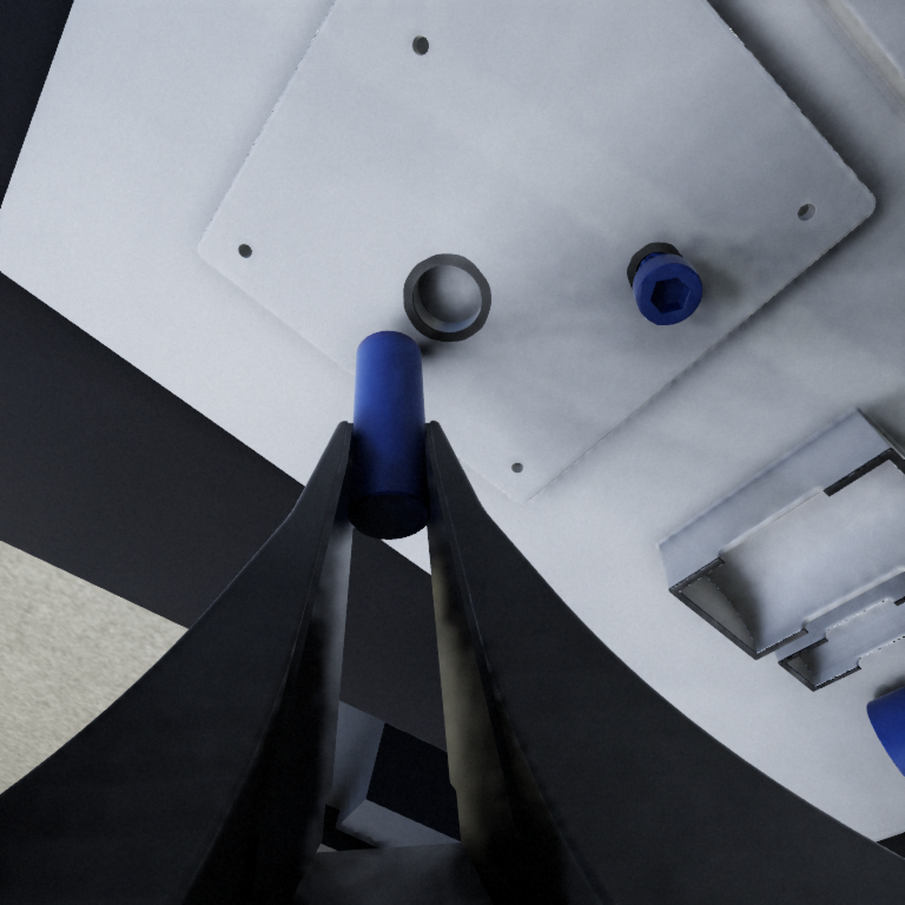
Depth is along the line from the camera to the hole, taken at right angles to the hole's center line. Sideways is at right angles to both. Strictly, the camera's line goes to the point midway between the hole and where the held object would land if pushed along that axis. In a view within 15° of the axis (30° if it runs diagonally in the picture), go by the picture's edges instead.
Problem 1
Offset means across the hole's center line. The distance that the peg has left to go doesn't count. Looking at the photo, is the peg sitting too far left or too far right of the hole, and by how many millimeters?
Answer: Too far left, 7 mm

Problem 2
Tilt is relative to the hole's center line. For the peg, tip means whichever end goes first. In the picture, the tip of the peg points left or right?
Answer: left

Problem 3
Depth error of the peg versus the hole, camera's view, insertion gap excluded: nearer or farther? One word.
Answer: farther

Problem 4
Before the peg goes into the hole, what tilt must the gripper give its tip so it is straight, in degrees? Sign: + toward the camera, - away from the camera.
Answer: -10°

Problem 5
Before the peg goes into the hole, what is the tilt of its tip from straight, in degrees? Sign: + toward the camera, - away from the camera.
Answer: +10°

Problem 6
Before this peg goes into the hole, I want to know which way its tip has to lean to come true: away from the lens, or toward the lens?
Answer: Away from the lens
